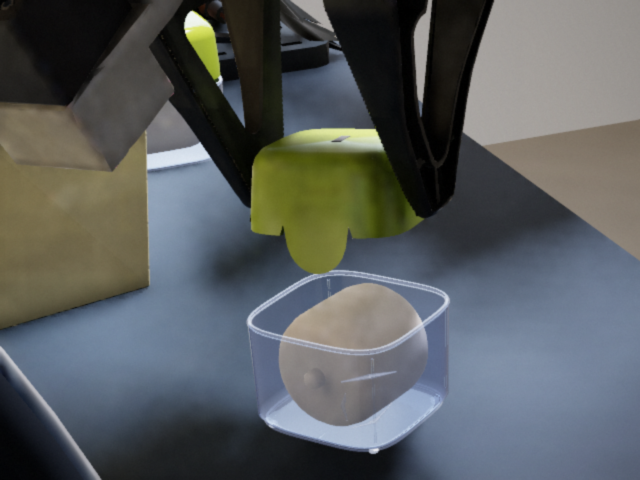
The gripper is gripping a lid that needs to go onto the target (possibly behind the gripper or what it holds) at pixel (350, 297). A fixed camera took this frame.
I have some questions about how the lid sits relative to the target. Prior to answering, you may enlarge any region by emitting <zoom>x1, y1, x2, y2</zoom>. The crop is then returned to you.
<zoom>220, 90, 480, 350</zoom>
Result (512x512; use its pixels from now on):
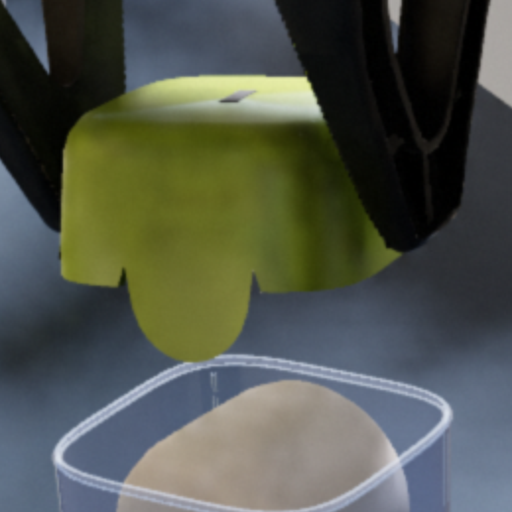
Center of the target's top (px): (257, 408)
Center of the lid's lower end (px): (245, 323)
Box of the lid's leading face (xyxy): [159, 285, 325, 363]
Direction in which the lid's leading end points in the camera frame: [0.03, 0.98, 0.21]
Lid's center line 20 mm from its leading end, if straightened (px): (237, 182)
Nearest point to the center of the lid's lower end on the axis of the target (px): (251, 316)
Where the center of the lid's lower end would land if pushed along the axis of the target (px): (250, 416)
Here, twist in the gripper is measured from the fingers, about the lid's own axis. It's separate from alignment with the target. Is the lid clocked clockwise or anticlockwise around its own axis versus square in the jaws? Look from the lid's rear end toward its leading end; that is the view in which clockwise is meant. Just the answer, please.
Anticlockwise
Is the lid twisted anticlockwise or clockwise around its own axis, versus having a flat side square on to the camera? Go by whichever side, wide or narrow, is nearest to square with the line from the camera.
Clockwise
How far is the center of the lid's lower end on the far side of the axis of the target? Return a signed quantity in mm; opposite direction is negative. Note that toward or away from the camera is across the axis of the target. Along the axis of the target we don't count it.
-2
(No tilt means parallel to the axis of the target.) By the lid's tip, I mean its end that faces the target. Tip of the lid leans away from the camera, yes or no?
No
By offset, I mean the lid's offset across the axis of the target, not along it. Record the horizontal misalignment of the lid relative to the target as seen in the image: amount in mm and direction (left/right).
1 mm left
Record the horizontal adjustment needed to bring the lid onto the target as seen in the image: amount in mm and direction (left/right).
1 mm right
